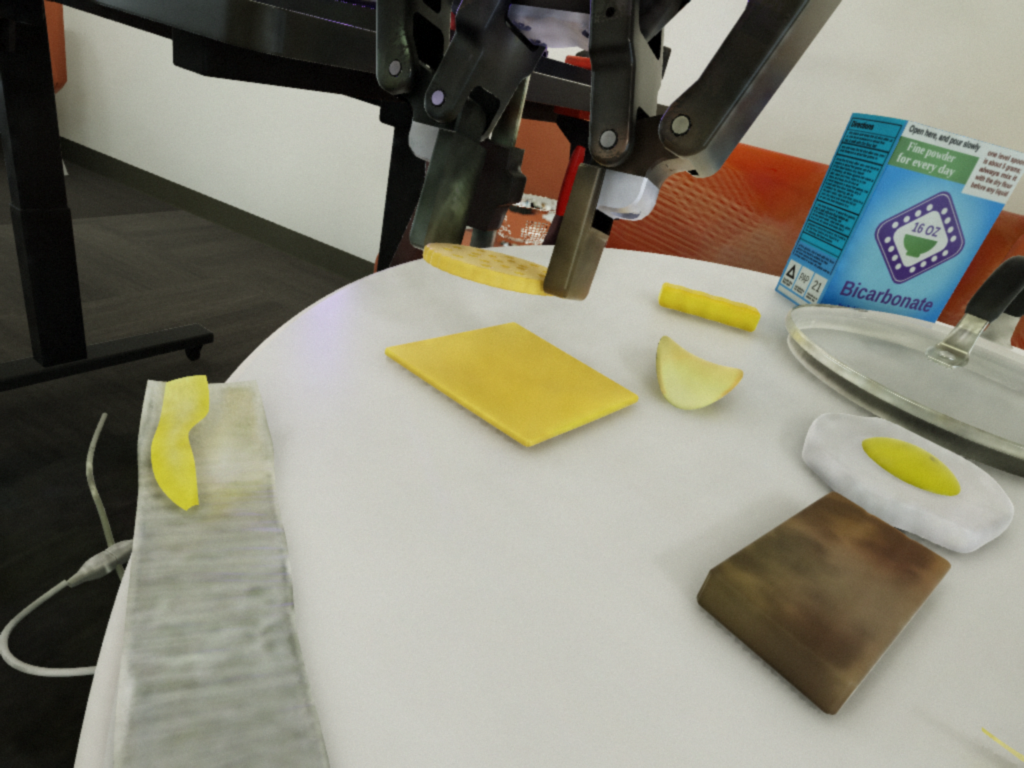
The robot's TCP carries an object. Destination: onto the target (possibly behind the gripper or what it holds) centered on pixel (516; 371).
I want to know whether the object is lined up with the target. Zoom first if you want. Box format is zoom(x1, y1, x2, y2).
zoom(240, 190, 750, 700)
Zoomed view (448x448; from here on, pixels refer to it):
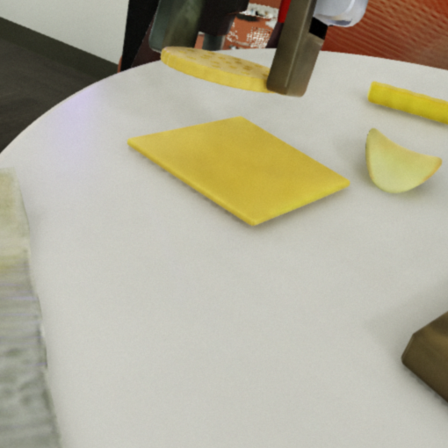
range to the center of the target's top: 20.9 cm
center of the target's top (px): (243, 159)
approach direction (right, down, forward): [-0.23, 0.86, 0.45]
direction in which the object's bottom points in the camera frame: [-0.24, 0.92, 0.31]
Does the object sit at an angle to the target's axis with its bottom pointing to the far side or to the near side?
near side
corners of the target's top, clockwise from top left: (126, 136), (238, 115), (353, 181), (251, 225)
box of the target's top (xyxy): [126, 115, 353, 225]
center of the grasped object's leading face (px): (224, 74)
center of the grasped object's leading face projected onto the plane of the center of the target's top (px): (207, 148)
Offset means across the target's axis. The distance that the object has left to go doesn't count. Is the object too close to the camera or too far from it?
Too far
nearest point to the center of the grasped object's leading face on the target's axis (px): (262, 85)
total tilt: 8°
